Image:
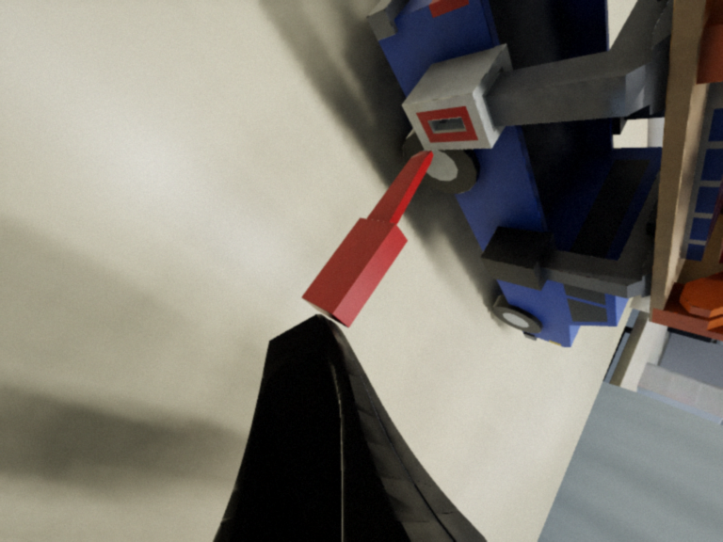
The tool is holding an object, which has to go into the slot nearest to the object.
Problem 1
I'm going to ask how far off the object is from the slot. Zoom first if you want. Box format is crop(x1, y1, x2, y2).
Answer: crop(370, 100, 500, 230)
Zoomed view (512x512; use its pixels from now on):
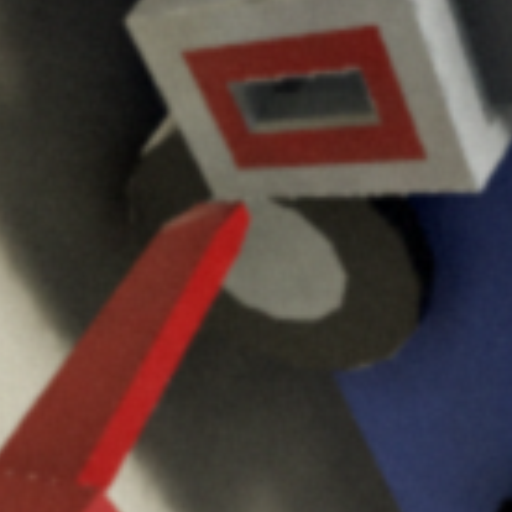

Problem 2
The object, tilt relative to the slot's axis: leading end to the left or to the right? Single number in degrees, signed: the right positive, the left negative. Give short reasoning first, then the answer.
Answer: Leading end at x=223, y=209
30 mm back along its center line: x=57, y=442
If it were straight, that would be at x=58, y=443
The difference has a component of 2.2 px to the left
At about 10.97 px/mm, that's 2.2 / 10.97 = 0.2 mm
Its tail end leans asin(0.2 / 30) = 0° that way
Final answer: 0

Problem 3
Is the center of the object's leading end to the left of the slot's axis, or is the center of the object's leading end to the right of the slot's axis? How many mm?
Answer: left, 0.2 mm

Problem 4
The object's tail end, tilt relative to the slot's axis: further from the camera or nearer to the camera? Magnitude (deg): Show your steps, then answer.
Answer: If it were straight, the object would be seen about 54° from end-on
It's seen about 54° from end-on
Its tail end leans 54 - 54 = 0°
Final answer: 0°

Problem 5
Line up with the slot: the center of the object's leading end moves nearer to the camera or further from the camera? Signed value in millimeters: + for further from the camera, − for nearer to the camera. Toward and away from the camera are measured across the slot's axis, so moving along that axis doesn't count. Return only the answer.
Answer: -8.9

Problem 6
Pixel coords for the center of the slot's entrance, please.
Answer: x=301, y=104

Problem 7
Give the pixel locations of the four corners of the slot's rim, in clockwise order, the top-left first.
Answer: x=232, y=87, x=356, y=73, x=374, y=121, x=252, y=131

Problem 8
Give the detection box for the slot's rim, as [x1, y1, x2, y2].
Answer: [232, 73, 374, 131]

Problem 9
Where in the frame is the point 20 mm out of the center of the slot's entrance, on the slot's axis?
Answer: x=190, y=261

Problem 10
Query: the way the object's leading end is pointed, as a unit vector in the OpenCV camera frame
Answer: [0.56, -0.79, 0.25]

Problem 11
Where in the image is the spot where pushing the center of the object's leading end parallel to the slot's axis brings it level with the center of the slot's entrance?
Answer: x=261, y=156

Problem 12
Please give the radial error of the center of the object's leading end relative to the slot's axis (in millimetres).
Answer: 8.9 mm
